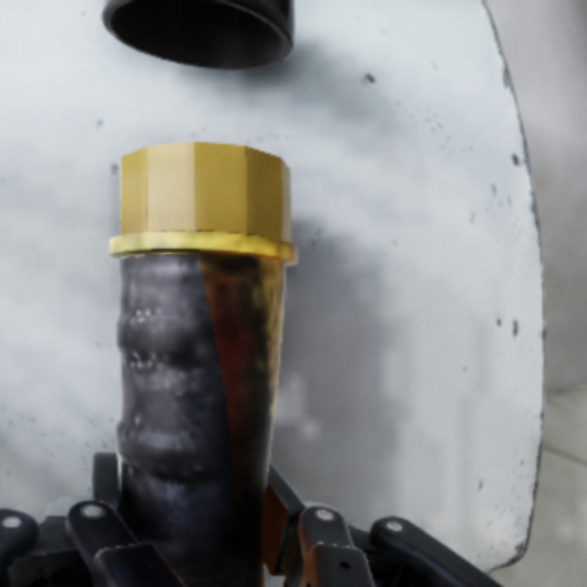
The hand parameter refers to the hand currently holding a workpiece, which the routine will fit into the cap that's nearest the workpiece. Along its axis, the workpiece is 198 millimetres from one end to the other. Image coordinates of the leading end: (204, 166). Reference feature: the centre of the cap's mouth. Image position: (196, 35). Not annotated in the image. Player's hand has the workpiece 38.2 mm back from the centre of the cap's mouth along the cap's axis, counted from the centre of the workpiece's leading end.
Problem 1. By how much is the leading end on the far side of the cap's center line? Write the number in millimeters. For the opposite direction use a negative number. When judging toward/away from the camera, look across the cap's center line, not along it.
1.8

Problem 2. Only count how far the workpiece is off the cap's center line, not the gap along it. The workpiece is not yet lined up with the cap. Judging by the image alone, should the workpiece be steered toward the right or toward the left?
Toward the left

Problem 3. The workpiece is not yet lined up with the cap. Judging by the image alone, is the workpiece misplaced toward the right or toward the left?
Toward the right

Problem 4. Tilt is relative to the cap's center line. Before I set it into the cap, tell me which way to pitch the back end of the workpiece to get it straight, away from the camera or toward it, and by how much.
Away from the camera by 5°

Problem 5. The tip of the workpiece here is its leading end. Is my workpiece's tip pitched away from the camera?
Yes.

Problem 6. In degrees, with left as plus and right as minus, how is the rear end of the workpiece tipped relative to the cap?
-9°

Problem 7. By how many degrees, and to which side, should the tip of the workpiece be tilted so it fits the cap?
9° to the right

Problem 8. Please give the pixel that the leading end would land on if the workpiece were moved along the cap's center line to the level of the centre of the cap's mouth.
(223, 42)
